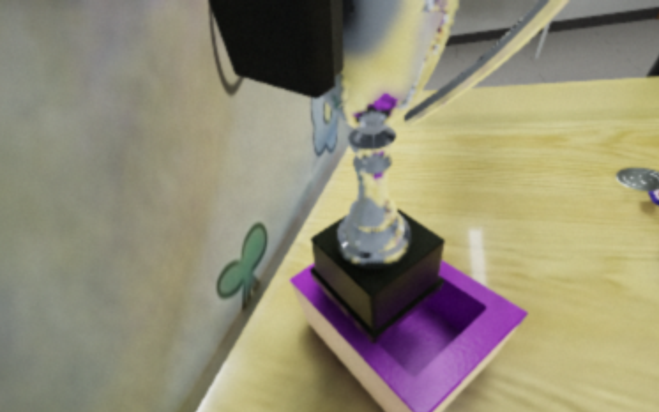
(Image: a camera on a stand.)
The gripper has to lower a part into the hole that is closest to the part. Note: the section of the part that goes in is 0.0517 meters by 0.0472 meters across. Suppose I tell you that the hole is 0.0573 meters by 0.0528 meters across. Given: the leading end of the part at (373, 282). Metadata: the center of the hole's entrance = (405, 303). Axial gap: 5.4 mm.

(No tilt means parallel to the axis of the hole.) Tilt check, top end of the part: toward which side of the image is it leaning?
Right
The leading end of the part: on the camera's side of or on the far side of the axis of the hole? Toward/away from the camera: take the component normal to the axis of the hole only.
Far side
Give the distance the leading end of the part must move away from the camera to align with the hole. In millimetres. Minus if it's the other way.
-8.8
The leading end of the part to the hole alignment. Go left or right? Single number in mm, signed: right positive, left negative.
16.9
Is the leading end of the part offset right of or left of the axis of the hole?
Left
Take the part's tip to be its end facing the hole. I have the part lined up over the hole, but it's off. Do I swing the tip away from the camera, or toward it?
Toward the camera.
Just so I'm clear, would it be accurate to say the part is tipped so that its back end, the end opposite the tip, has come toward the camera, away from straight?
Yes
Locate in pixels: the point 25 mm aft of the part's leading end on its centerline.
(374, 253)
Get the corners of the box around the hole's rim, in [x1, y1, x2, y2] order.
[332, 249, 488, 378]
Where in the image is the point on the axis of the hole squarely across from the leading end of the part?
(406, 297)
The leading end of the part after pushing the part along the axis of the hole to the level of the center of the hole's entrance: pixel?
(373, 288)
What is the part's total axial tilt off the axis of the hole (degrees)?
5
